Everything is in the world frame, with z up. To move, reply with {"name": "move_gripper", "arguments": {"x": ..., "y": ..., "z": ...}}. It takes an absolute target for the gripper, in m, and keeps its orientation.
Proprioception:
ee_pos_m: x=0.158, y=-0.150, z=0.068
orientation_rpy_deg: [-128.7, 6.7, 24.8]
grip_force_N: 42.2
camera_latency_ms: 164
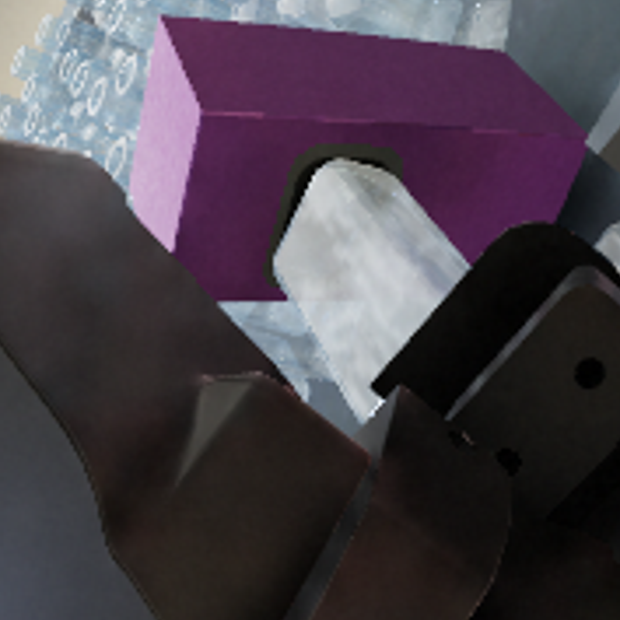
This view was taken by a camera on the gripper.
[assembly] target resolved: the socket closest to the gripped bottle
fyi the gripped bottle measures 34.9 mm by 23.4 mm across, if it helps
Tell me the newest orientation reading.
[-128.7, 6.7, 24.8]
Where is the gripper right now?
x=0.158, y=-0.150, z=0.068
